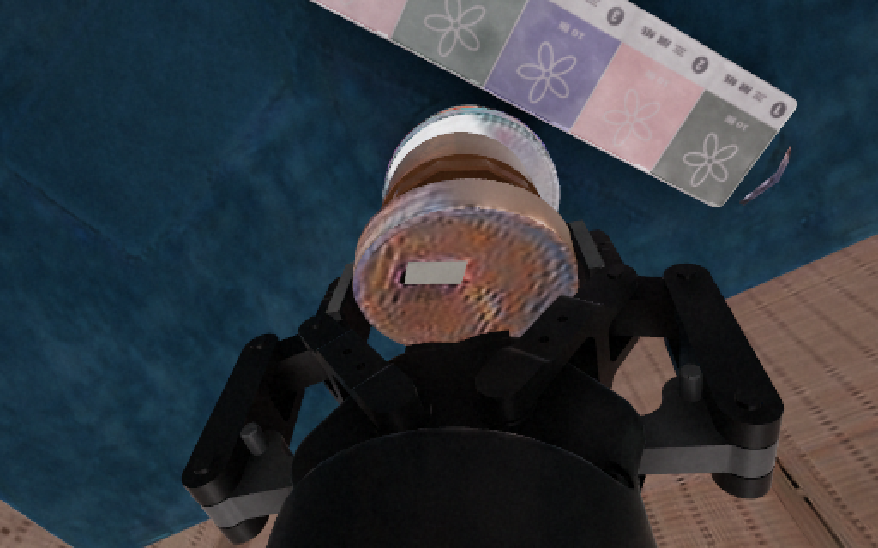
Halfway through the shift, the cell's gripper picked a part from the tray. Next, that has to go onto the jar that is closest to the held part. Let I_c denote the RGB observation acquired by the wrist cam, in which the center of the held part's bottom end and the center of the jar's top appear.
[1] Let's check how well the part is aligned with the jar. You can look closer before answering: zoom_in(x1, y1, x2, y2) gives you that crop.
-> zoom_in(350, 100, 700, 450)
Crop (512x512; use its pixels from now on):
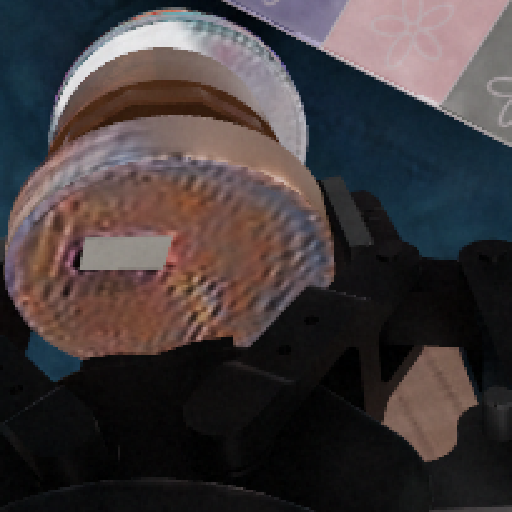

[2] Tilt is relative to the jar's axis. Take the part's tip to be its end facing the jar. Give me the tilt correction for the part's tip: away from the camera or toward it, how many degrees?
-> Away from the camera, 21°

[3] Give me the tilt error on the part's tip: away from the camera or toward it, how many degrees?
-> Toward the camera, 21°

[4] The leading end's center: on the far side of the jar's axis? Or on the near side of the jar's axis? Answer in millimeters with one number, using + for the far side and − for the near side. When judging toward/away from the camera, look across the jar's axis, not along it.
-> -4.3

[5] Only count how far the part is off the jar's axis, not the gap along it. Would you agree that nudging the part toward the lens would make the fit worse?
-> Yes
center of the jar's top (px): (166, 221)
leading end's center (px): (166, 241)
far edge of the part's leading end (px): (175, 333)
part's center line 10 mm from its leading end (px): (168, 269)
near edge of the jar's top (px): (156, 94)
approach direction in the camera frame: [0.01, -0.46, 0.89]
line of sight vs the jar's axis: 25°
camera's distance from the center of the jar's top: 21.4 cm
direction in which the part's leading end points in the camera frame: [-0.01, -0.74, 0.67]
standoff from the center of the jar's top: 22.6 mm
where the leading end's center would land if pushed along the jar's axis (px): (164, 208)
